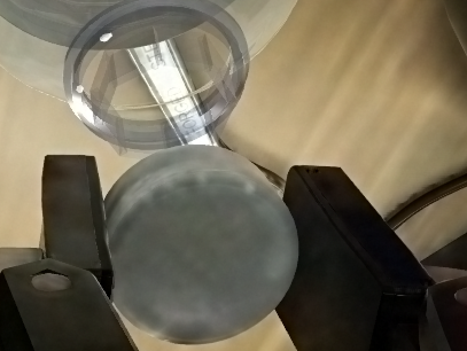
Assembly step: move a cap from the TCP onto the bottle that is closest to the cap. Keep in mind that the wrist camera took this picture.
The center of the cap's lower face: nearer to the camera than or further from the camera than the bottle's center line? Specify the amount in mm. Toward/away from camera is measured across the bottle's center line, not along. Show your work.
Leading end at (186,231), bottle at (164,113)
Gap along the axis ≈ 22.9 mm
Pushed straight on, it lands at (166,125)
Its miss has a component of 12.5 px further from the camera
Scale that way ≈ 4.8 px/mm
Offset = 12.5 / 4.8 = 2.6 mm
So: 2.6 mm further

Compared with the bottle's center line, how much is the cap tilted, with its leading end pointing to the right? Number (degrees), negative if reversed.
-4

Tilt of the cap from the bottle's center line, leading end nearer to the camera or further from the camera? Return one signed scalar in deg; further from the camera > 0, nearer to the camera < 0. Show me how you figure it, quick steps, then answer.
If it were straight, the cap would be seen about 47° from end-on
It's seen about 28° from end-on
Its back end leans 47 - 28 = 19° nearer to the camera, so its leading end points further from the camera
So: 19
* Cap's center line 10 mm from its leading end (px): (199,264)
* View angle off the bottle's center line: 41°
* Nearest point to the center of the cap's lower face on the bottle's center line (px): (184,218)
